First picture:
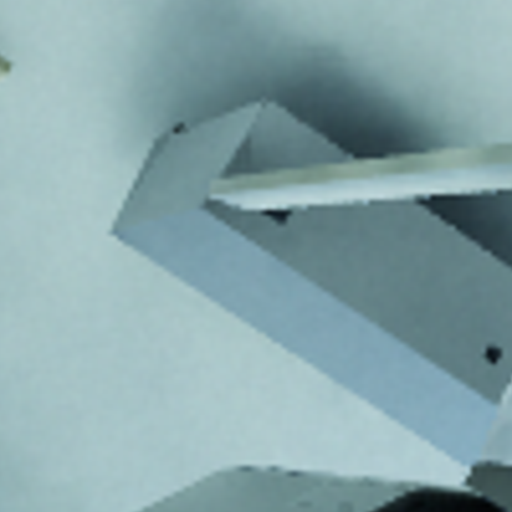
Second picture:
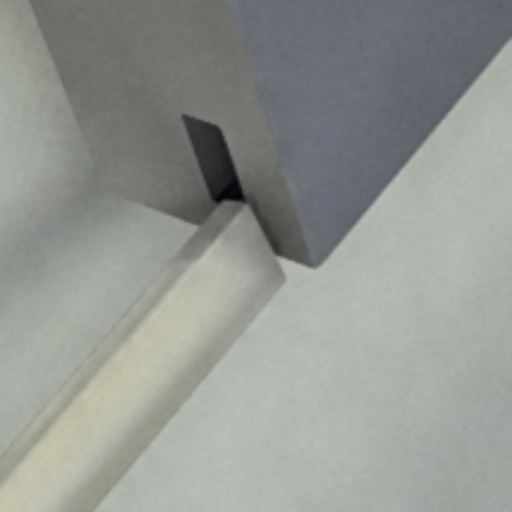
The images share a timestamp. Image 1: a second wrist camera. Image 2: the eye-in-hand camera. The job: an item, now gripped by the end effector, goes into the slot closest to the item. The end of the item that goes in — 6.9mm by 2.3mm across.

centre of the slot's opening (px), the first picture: [266, 200]
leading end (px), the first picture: [230, 195]
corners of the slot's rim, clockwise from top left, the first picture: [249, 174], [294, 205], [282, 225], [236, 194]
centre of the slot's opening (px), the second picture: [216, 164]
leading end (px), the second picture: [255, 240]
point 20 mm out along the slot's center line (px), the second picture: [17, 392]
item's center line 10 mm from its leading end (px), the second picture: [161, 346]
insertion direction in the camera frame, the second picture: [0.60, -0.72, 0.36]
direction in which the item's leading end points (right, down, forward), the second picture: [0.59, -0.69, 0.42]
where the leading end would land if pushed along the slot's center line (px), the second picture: [264, 229]
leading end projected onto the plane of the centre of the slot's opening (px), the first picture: [228, 195]

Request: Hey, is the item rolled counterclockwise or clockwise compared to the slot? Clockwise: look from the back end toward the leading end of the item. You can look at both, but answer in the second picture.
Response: counterclockwise

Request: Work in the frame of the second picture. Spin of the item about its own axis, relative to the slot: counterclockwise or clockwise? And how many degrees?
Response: counterclockwise, 14 degrees

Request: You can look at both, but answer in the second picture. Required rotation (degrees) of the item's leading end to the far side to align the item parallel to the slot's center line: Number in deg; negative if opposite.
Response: -4

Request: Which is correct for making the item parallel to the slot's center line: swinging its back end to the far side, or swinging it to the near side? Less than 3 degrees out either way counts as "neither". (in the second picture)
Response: far side

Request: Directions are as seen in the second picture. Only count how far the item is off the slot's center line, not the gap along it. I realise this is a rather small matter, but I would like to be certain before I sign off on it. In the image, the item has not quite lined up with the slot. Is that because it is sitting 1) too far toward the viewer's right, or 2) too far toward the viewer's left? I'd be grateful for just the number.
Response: 1

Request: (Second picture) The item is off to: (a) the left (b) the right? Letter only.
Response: b

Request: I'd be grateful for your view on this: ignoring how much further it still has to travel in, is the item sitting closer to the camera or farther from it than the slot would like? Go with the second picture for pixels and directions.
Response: farther

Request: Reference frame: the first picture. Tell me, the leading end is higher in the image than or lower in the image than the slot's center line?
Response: higher

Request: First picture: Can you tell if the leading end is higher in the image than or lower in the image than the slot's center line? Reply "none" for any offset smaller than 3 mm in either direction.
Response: none
